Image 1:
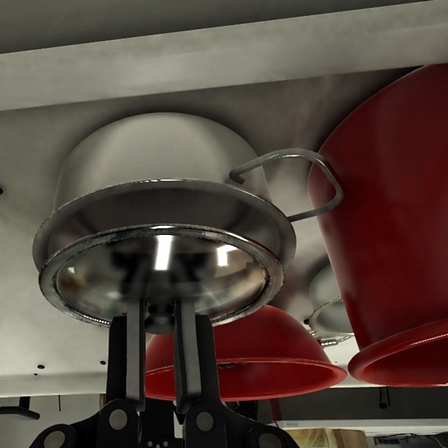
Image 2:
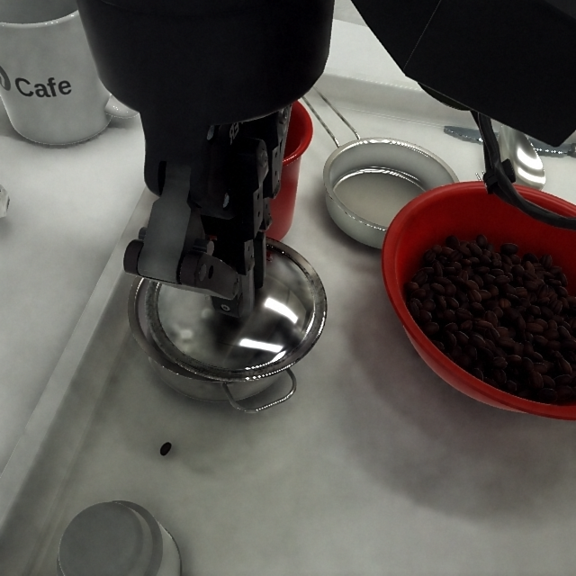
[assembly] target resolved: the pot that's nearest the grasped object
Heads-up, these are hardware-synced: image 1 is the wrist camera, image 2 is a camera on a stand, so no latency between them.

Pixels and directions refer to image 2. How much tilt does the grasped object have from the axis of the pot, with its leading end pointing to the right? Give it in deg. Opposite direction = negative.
0
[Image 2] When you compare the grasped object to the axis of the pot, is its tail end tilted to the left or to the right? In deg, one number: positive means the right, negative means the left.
0
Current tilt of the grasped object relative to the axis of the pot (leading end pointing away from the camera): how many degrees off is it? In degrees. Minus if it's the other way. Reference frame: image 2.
0
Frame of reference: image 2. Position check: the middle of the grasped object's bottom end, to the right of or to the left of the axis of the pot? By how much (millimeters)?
8.6 mm right
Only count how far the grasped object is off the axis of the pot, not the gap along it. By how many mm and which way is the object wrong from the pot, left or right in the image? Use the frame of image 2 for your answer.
8.6 mm right
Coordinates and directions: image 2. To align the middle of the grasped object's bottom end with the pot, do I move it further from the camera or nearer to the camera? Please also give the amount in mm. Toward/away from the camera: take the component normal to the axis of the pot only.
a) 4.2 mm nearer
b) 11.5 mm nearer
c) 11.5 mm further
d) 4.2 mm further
d
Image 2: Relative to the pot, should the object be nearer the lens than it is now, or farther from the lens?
Farther
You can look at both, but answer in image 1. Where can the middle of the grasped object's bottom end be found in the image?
(160, 289)
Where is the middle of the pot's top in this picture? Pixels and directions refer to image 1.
(163, 269)
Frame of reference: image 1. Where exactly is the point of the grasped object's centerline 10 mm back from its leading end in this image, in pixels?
(160, 312)
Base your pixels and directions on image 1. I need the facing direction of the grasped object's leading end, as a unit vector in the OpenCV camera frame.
[-0.01, -0.87, 0.49]
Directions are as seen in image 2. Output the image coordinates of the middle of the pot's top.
(221, 299)
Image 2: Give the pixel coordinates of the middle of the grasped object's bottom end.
(237, 301)
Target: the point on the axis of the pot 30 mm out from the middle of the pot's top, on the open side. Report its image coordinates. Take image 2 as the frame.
(220, 264)
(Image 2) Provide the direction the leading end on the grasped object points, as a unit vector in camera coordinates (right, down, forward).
[-0.10, 0.60, 0.80]
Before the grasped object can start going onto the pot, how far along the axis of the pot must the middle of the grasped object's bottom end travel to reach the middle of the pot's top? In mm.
4.2 mm
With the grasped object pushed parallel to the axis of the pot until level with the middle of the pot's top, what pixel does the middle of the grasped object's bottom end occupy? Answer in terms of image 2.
(236, 306)
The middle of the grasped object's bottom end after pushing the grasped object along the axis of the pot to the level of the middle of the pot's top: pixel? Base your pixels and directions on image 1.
(159, 280)
